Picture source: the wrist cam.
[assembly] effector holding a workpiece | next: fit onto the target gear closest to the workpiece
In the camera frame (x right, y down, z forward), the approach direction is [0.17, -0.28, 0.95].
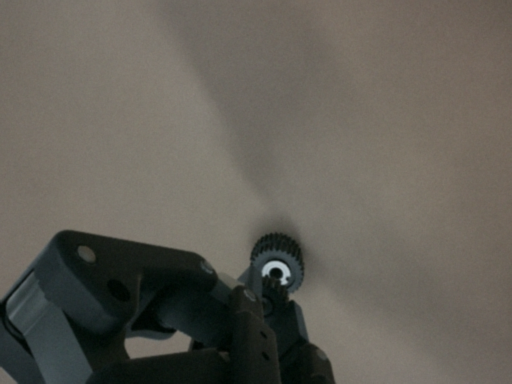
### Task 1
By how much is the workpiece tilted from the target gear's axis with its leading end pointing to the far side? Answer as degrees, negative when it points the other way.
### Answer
0

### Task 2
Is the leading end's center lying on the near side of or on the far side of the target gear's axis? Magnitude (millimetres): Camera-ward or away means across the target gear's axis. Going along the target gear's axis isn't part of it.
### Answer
Near side, 10.7 mm

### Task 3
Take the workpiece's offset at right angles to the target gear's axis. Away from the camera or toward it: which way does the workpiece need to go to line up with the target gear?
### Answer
away

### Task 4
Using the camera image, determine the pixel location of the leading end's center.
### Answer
[265, 294]

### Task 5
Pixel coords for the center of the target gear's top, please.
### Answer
[276, 273]

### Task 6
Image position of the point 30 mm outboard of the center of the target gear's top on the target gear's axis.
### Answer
[269, 302]

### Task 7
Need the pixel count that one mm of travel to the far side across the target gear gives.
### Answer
1.5

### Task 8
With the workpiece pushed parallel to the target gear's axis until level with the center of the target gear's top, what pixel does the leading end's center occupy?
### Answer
[275, 256]

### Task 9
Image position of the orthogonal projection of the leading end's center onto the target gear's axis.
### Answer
[266, 314]
